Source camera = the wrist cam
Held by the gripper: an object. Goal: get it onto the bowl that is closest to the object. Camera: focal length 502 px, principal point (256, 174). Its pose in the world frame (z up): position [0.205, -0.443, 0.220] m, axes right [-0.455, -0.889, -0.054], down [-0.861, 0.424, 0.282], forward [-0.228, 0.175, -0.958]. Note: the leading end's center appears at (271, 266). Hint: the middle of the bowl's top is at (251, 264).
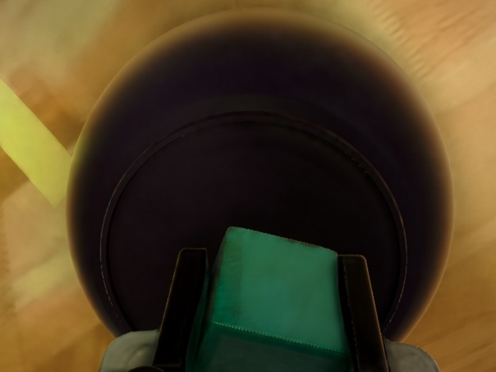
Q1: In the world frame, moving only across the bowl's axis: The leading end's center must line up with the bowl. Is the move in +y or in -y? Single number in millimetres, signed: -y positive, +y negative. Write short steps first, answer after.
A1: Move right ≈ -6.4 mm, along [-0.53, -0.85, 0.00]
Move away from the camera ≈ 11.9 mm, along [-0.85, 0.53, 0.00]
y: -6.4 × -0.85 + 11.9 × 0.53 = 11.7 mm
Final answer: -11.7
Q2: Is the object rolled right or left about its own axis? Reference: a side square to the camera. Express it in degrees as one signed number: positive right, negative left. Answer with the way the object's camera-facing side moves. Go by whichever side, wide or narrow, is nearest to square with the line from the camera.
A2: 16
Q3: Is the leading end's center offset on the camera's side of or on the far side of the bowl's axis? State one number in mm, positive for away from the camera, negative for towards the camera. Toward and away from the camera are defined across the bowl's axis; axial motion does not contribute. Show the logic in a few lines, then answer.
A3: Leading end at (271, 266), bowl at (251, 264)
Gap along the axis ≈ 23.7 mm
Pushed straight on, it lands at (273, 234)
Its miss has a component of 32.4 px towards the camera
Scale that way ≈ 2.71 px/mm
Offset = 32.4 / 2.71 = 12.0 mm
Final answer: -12.0
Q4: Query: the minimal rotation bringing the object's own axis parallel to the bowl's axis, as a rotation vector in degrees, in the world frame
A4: [9, 16, 0]
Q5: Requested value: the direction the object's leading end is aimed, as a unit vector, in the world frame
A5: [0.28, -0.15, -0.95]
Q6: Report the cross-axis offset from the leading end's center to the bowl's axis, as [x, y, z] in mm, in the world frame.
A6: [-6.7, 11.8, 0.0]
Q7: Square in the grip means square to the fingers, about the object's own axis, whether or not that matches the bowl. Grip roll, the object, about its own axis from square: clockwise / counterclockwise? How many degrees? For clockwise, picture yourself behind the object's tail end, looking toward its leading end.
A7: Clockwise, 16°
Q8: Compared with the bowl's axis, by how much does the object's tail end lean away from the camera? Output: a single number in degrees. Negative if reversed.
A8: 19
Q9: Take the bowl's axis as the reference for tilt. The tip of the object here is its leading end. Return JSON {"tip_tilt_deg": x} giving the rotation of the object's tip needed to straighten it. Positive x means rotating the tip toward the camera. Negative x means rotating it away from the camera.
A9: {"tip_tilt_deg": -19}
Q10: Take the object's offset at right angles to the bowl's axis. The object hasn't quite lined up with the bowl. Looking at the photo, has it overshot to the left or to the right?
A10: It has overshot to the right.
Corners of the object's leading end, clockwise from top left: (227, 220), (341, 250), (310, 306), (206, 281)
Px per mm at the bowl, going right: 2.9
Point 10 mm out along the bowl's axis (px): (249, 278)
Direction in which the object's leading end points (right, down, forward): [0.06, -0.57, 0.82]
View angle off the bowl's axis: 27°
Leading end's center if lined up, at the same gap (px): (246, 300)
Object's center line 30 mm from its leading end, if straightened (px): (268, 325)
